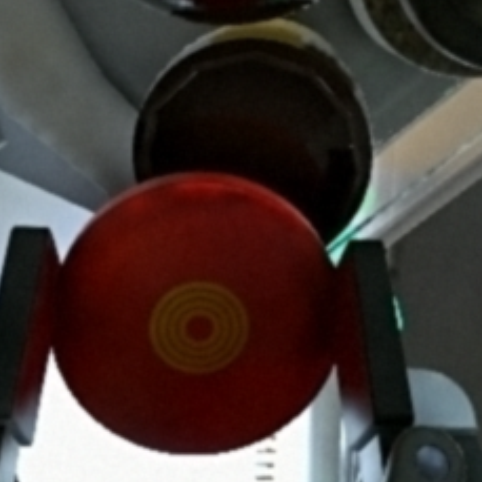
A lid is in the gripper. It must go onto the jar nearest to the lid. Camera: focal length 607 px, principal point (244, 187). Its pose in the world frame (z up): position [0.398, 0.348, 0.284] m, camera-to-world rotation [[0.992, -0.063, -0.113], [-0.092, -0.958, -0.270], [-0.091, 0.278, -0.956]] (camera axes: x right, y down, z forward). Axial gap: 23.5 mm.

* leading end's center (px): (198, 307)
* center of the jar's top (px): (248, 168)
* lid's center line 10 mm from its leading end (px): (199, 326)
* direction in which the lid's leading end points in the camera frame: [-0.08, -0.21, 0.97]
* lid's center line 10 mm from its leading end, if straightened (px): (191, 329)
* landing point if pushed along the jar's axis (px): (213, 266)

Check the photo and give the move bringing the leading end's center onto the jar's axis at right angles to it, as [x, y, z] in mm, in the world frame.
[11.8, 26.3, 0.0]

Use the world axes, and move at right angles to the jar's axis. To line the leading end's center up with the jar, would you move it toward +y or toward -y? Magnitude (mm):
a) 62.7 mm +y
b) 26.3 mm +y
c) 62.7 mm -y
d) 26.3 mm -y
b

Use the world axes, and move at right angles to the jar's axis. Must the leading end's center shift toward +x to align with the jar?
yes

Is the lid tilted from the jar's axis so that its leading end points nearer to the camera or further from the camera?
further

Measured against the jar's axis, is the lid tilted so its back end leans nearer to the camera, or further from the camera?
nearer

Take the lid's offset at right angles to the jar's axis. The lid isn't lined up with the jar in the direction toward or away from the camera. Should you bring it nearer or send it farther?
Nearer

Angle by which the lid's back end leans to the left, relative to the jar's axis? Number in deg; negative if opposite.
-8

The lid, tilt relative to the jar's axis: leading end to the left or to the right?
left
